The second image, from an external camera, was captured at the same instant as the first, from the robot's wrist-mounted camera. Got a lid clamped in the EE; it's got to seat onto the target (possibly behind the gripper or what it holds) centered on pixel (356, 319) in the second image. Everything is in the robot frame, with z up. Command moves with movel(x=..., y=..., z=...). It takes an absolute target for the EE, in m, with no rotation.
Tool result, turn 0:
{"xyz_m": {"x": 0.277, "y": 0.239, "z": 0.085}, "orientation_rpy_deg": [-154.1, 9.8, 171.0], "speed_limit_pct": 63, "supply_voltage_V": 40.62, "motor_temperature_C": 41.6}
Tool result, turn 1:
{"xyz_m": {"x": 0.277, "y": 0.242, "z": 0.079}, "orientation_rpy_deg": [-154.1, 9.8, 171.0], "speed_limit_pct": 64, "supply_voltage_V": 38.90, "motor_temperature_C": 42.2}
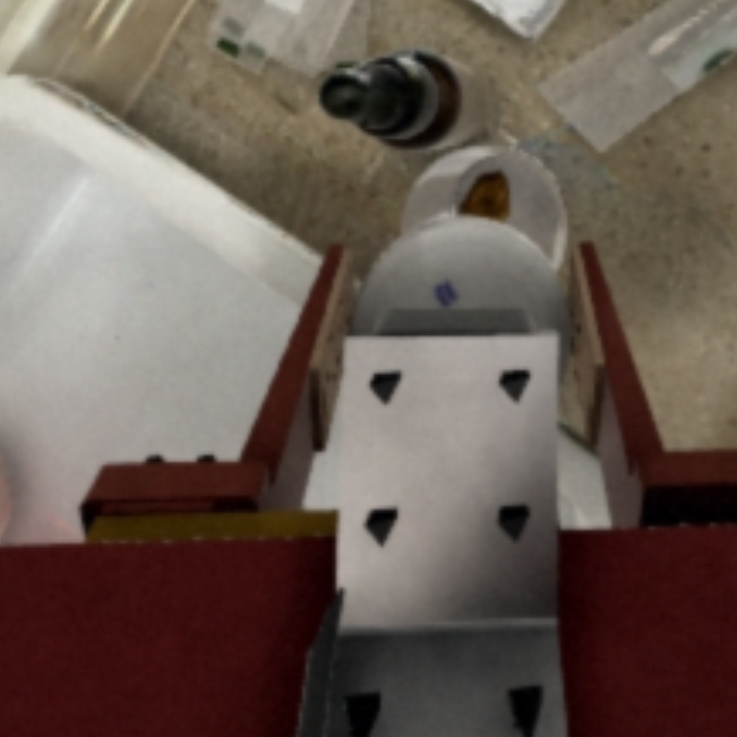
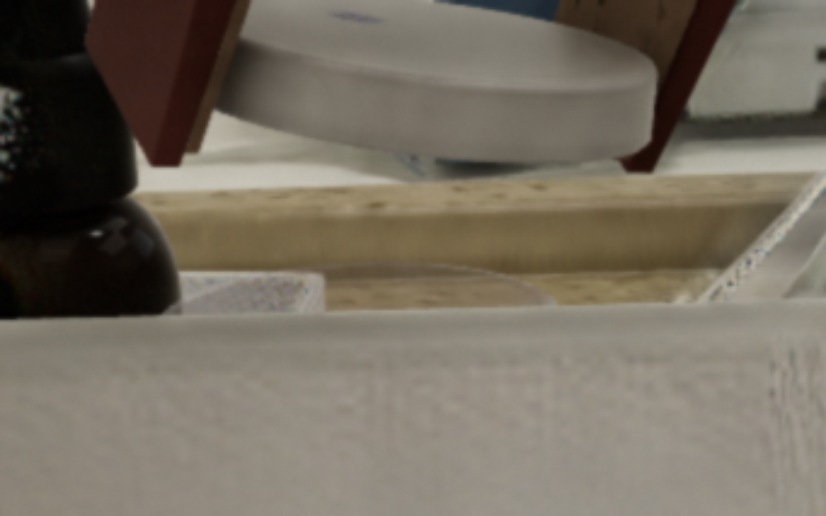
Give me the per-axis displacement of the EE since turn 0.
{"x": 0.000, "y": 0.003, "z": -0.006}
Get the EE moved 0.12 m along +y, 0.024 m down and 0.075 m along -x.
movel(x=0.202, y=0.362, z=0.055)
